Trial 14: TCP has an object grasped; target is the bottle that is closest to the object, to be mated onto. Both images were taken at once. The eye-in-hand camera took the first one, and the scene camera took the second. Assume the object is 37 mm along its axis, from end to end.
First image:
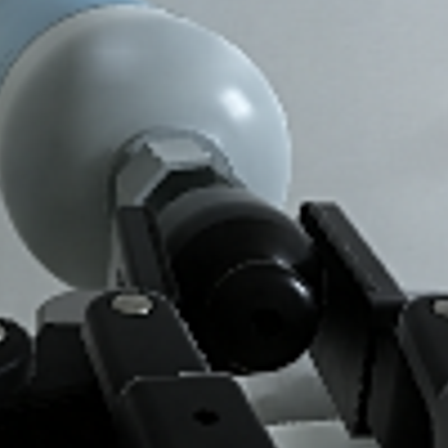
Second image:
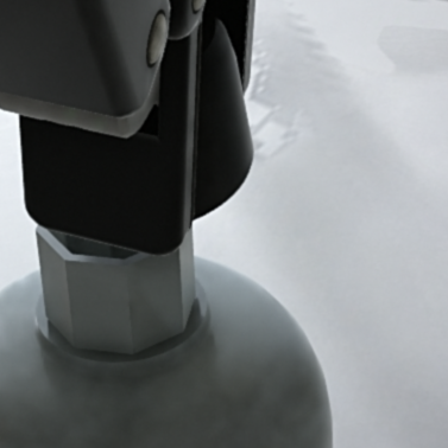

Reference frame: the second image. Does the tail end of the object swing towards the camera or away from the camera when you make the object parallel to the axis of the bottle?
Away
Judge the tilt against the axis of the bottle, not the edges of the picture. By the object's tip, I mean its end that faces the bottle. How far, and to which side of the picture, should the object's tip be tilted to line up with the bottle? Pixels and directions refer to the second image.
9° to the left
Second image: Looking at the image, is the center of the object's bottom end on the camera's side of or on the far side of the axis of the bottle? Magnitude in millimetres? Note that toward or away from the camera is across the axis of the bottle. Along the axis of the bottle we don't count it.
Far side, 0.3 mm
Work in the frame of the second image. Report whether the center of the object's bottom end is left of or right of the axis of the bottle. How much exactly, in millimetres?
Right, 6.8 mm
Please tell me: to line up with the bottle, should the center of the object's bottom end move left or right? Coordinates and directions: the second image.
Left
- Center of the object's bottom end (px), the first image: (216, 263)
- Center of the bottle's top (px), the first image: (192, 217)
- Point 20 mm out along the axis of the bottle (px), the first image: (225, 254)
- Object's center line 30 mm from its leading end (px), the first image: (255, 309)
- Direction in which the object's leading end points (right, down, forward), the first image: [-0.02, -0.10, 1.00]
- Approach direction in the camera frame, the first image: [-0.12, -0.22, 0.97]
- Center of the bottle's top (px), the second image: (113, 218)
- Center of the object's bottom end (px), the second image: (158, 172)
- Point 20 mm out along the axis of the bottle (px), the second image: (103, 99)
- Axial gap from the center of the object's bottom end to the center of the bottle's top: 7.3 mm
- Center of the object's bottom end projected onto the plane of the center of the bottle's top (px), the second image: (160, 214)
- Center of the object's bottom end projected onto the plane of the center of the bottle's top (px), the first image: (205, 249)
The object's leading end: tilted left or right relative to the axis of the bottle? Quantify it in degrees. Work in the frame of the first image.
Right, 6°
